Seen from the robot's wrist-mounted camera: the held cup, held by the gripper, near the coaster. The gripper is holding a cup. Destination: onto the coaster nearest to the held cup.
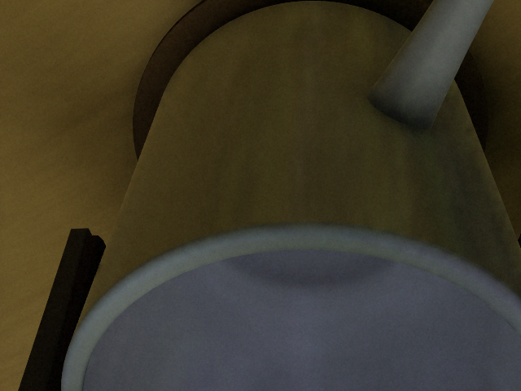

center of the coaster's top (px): (307, 148)
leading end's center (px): (308, 156)
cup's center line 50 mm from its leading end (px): (308, 267)
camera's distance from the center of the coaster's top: 17.7 cm
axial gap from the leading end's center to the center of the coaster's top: 5.5 mm
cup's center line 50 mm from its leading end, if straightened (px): (311, 285)
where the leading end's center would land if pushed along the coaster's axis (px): (308, 146)
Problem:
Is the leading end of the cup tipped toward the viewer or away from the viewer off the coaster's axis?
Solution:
away
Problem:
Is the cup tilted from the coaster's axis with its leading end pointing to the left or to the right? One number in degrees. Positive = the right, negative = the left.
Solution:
0.7
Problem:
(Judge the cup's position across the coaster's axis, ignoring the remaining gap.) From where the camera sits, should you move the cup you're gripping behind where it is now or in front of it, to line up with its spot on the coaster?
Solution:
Behind
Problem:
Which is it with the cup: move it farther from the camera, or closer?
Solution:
Move it farther from the camera, 0.9 mm.
